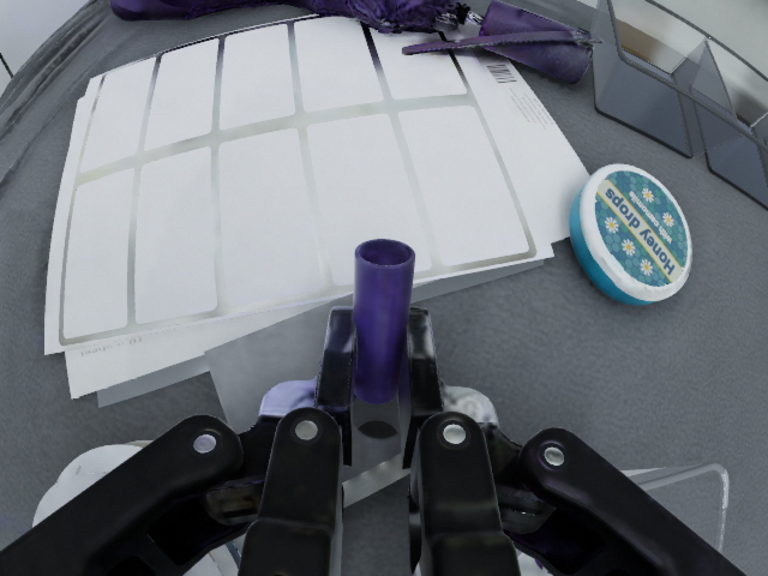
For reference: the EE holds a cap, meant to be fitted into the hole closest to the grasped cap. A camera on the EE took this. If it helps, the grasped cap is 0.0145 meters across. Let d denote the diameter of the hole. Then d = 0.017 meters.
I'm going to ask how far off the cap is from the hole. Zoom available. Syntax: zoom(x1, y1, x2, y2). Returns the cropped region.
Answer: zoom(250, 200, 540, 490)
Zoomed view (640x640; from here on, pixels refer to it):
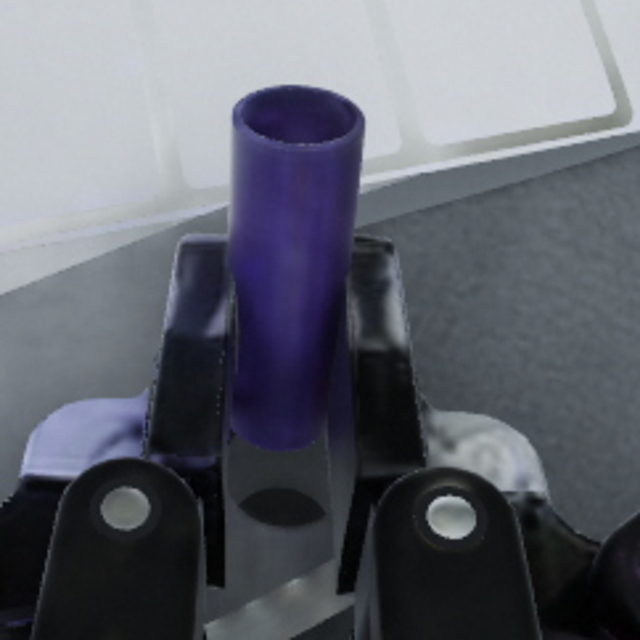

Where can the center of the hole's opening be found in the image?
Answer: (286, 468)

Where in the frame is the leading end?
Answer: (278, 411)

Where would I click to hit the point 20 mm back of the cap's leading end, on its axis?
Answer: (286, 299)

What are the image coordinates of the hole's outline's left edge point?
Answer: (223, 462)

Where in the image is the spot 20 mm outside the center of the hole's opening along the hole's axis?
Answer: (294, 397)

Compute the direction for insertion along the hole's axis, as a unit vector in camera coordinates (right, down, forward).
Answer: [-0.05, 0.67, 0.74]

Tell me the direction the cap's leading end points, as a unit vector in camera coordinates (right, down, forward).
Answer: [-0.06, 0.83, 0.55]

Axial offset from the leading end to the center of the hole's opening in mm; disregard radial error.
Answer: 3.1 mm

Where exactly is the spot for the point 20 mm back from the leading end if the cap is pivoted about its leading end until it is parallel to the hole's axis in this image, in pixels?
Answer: (285, 331)

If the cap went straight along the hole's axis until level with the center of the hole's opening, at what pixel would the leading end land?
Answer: (278, 421)

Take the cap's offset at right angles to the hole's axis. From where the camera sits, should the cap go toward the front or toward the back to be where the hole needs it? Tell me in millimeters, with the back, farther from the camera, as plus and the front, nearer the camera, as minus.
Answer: -6.9 mm

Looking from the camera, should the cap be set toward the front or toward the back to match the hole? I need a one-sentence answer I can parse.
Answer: It should be set toward the front.

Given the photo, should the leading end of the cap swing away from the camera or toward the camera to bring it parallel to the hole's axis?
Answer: Away
